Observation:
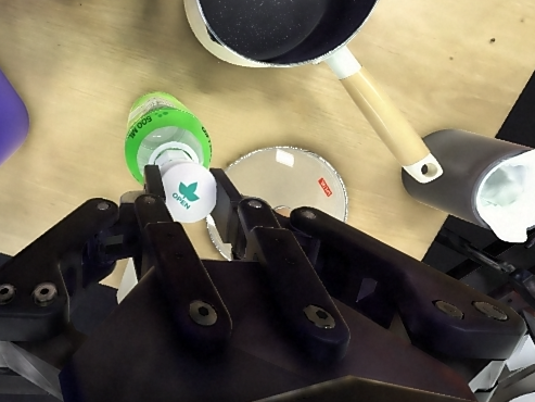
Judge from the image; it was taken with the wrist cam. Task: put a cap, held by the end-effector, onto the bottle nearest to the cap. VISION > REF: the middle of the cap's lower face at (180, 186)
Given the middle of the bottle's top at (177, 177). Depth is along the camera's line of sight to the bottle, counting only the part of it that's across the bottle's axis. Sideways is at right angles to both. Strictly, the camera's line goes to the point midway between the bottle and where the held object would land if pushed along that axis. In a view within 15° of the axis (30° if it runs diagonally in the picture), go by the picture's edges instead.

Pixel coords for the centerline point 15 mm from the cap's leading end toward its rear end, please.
(185, 190)
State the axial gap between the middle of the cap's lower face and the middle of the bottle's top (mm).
8.9
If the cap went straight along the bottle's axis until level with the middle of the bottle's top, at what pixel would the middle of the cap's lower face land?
(178, 180)
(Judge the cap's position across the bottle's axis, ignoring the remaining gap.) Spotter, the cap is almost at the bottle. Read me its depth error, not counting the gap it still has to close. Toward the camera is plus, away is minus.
-2.2 mm
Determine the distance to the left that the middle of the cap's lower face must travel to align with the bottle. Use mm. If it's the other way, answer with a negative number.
+0.2
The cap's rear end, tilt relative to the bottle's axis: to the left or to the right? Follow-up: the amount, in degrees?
7° right
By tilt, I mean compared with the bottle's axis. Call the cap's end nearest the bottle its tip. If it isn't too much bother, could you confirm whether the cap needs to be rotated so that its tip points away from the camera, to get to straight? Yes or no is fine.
No
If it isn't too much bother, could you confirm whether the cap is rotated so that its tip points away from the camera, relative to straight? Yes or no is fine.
Yes
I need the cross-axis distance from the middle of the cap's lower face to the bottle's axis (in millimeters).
2.2
